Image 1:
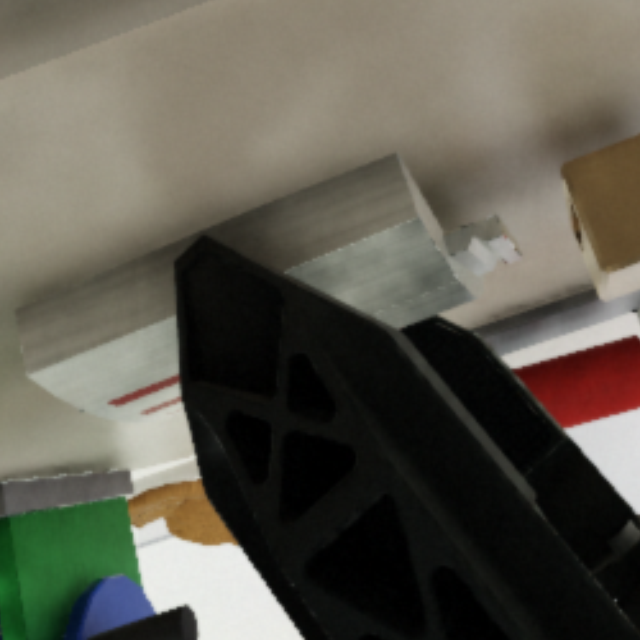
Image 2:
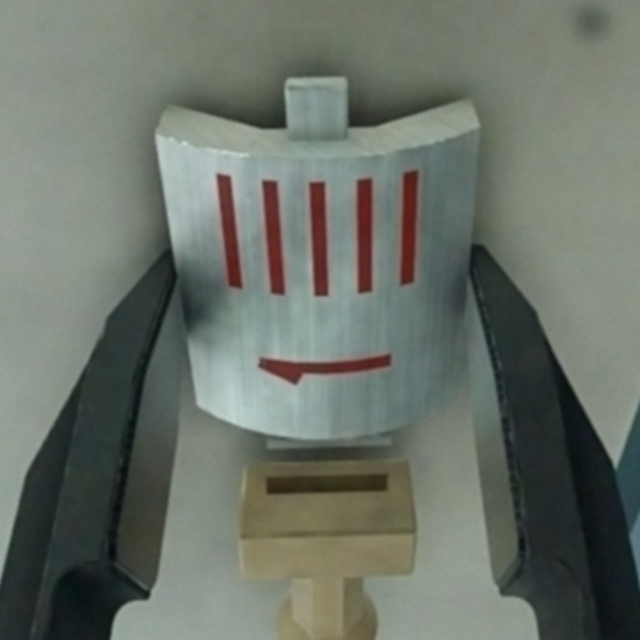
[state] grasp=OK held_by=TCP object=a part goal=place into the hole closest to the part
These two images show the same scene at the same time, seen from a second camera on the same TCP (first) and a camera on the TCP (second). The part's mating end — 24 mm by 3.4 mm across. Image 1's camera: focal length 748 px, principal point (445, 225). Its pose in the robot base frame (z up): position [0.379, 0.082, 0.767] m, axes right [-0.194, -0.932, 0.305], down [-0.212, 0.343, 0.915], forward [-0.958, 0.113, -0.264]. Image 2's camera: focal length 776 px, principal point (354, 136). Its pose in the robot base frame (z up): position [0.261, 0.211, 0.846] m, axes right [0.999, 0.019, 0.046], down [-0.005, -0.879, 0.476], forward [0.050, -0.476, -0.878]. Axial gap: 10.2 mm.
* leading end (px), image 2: (329, 440)
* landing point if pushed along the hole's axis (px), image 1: (572, 215)
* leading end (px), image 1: (511, 238)
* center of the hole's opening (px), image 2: (327, 483)
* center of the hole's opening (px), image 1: (576, 227)
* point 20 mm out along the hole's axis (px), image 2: (327, 412)
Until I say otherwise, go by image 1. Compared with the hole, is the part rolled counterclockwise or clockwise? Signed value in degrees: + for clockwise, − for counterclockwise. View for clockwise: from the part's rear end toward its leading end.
+1.1
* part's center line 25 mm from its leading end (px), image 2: (325, 346)
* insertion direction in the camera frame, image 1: [0.93, -0.34, -0.11]
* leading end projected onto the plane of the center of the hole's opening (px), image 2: (329, 475)
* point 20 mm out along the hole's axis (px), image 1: (457, 270)
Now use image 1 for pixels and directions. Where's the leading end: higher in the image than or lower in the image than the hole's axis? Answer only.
higher
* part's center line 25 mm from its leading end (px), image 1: (368, 294)
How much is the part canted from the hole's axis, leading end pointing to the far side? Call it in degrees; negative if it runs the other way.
-1.4
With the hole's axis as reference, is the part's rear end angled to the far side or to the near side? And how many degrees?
1.4 deg to the far side
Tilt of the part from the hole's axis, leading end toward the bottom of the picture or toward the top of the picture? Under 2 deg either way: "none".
none
